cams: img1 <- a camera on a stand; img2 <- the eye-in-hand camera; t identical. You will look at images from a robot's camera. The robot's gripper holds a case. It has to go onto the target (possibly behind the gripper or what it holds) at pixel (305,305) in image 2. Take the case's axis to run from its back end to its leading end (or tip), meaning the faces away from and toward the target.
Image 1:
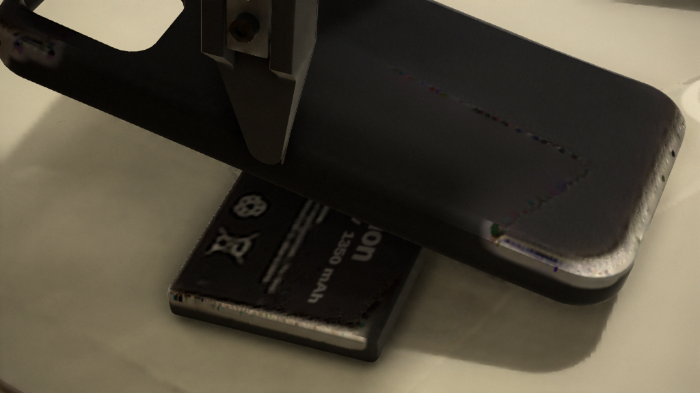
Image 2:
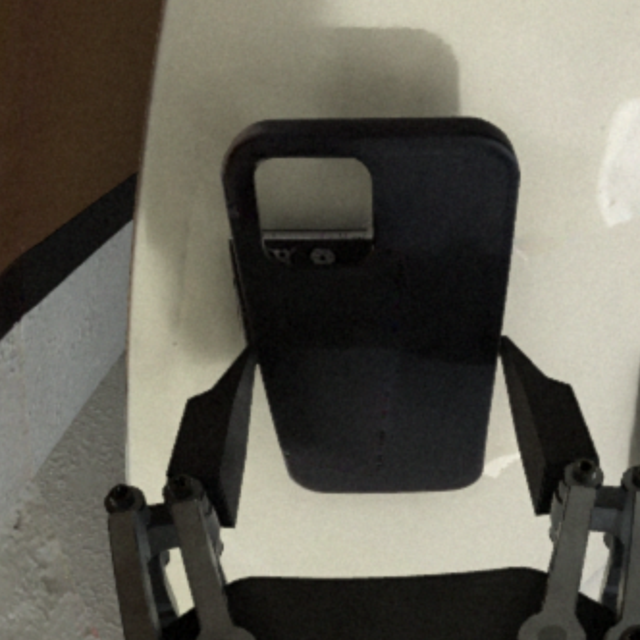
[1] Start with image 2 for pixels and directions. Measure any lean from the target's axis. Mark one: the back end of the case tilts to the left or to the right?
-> right
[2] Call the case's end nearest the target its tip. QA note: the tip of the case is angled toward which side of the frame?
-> Left
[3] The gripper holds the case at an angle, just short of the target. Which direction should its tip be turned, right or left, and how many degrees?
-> Right, 7 degrees
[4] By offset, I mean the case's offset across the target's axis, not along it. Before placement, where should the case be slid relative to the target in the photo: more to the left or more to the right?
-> It should be slid more to the left.
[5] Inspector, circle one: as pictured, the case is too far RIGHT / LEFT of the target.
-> Right
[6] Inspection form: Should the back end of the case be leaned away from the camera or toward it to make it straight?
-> The back end should be leaned 14° toward the camera.
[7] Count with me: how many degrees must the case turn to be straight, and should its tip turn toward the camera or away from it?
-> 14 degrees, away from the camera.
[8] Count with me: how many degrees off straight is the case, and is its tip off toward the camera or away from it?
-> 14 degrees, toward the camera.
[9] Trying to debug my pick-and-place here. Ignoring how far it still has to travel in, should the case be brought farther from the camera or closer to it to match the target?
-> Farther
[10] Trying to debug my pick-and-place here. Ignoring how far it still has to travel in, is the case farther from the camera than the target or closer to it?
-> Closer
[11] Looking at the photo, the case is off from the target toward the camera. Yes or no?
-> Yes
